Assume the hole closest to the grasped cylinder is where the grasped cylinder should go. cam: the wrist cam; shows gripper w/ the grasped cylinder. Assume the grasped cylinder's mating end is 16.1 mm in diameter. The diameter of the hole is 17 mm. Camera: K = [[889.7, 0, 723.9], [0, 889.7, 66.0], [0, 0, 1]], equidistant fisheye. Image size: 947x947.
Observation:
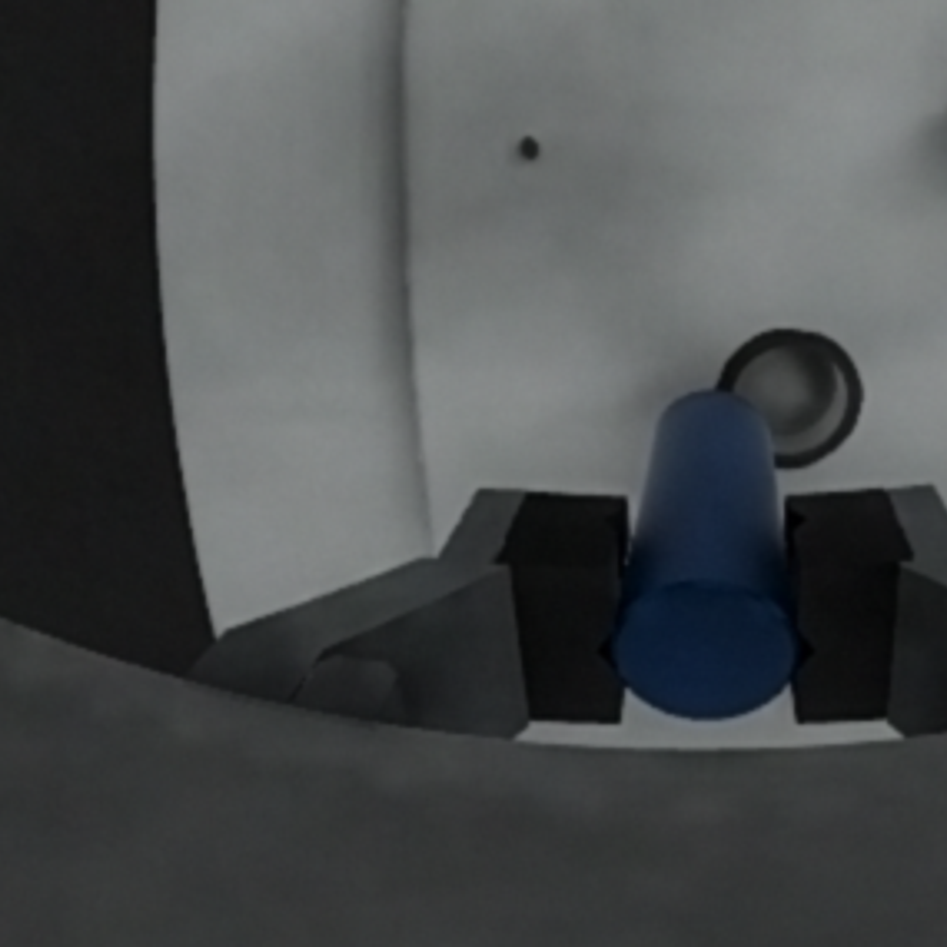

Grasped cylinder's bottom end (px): (712,442)
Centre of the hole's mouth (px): (789,401)
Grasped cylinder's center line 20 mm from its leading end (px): (710,505)
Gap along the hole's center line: 8.7 mm
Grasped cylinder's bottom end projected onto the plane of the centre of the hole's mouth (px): (708,422)
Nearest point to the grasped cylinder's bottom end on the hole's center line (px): (798,419)
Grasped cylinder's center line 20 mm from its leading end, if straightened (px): (722,501)
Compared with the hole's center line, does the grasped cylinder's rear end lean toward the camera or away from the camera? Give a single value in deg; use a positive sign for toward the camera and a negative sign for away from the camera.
0
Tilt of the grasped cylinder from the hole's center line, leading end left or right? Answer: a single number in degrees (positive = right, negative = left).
4
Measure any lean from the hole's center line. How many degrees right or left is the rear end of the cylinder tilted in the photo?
4° left.
